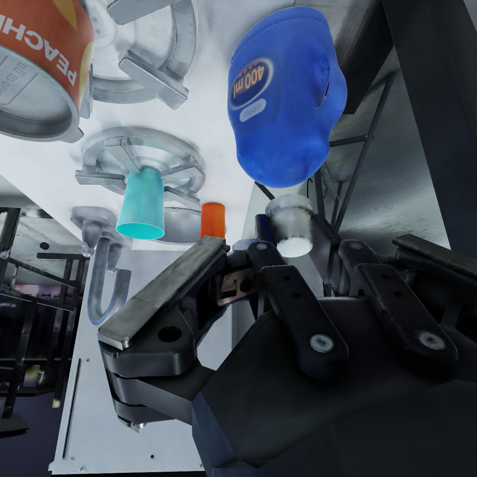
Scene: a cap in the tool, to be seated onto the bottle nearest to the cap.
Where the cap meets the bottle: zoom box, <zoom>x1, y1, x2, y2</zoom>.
<zoom>240, 170, 360, 290</zoom>
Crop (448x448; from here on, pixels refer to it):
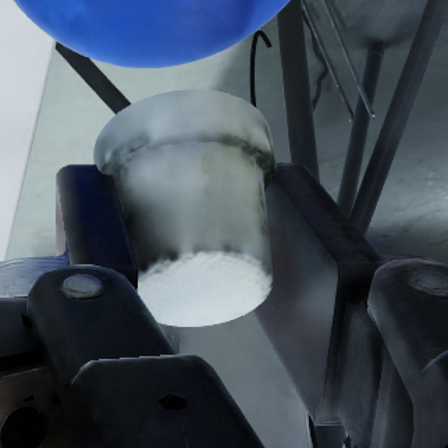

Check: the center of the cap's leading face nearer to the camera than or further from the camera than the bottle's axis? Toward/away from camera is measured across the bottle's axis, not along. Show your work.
Leading end at [181, 146], bottle at [176, 45]
Gap along the axis ≈ 17.6 mm
Pushed straight on, it lands at [174, 40]
Its miss has a component of 5.3 px nearer to the camera
Scale that way ≈ 3.41 px/mm
Offset = 5.3 / 3.41 = 1.6 mm
Answer: Nearer

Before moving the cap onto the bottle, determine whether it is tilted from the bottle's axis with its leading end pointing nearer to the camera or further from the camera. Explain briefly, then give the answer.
If it were straight, the cap would be seen about 65° from end-on
It's seen about 52° from end-on
Its tail end leans 65 - 52 = 13° nearer to the camera, so its leading end points further from the camera
Answer: Further

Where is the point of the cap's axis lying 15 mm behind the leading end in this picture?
[192, 231]

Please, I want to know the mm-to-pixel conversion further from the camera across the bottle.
3.4

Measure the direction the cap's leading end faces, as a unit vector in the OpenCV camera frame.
[-0.01, -0.83, 0.55]

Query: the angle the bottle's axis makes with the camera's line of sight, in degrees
60

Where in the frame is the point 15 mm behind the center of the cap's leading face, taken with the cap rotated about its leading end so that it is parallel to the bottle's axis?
[187, 243]
